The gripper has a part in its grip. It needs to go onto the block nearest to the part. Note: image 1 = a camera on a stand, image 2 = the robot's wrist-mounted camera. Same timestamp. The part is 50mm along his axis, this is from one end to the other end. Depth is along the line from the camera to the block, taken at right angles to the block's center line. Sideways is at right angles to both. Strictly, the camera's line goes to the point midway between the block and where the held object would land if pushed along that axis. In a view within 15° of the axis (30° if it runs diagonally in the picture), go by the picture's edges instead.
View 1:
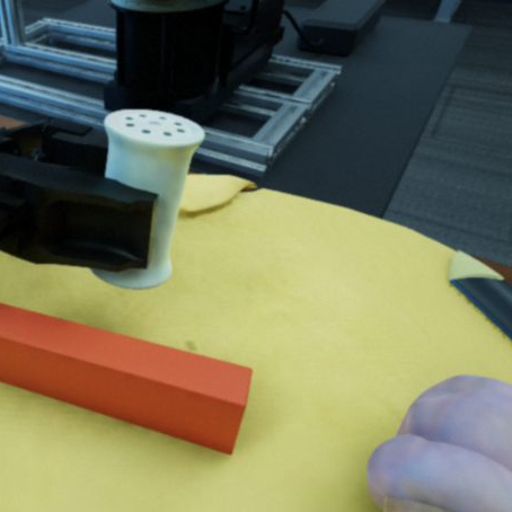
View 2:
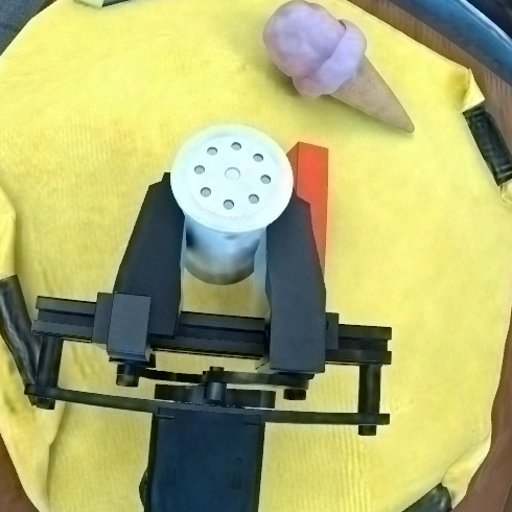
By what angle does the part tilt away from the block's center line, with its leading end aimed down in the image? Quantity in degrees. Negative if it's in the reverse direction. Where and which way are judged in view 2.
11

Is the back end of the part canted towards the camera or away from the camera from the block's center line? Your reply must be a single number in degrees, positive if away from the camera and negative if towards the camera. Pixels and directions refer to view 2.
-5

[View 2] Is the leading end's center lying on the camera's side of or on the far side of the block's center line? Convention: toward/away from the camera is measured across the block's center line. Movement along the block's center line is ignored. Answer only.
Camera's side

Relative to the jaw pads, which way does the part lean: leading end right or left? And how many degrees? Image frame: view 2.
0°
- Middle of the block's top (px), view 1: (102, 346)
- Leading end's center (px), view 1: (128, 265)
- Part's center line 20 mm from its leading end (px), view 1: (138, 214)
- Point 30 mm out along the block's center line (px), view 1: (97, 275)
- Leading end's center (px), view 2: (220, 243)
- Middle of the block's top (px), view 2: (309, 252)
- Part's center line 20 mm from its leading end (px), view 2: (224, 220)
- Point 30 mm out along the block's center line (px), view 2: (349, 233)
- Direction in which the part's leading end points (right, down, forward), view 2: [-0.05, 0.29, 0.96]
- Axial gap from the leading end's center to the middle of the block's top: 3 mm
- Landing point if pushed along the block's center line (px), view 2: (218, 245)
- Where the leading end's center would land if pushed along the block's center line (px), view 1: (128, 272)

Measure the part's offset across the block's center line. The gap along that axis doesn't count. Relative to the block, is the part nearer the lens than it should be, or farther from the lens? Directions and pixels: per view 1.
Farther
